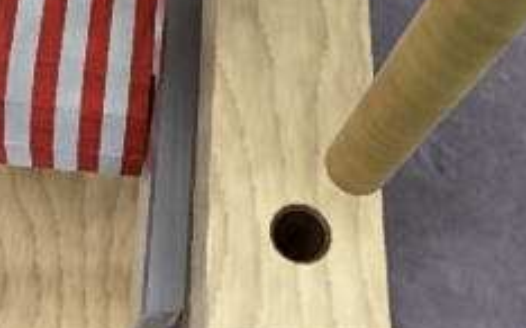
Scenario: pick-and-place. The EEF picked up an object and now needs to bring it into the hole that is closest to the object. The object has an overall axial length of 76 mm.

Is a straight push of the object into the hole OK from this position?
No. Move the object 1.5 mm right and 2.3 mm toward the top of the picture. Then slide it straight in.
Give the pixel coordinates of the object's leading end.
[351, 172]
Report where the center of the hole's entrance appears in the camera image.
[301, 233]
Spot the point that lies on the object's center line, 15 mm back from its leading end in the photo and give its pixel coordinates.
[417, 87]
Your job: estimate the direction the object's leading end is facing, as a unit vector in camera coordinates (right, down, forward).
[-0.39, 0.37, 0.84]
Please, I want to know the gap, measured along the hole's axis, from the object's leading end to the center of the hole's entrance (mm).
21.5 mm
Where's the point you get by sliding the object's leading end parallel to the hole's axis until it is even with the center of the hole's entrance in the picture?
[288, 249]
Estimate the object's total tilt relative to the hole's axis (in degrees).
1°
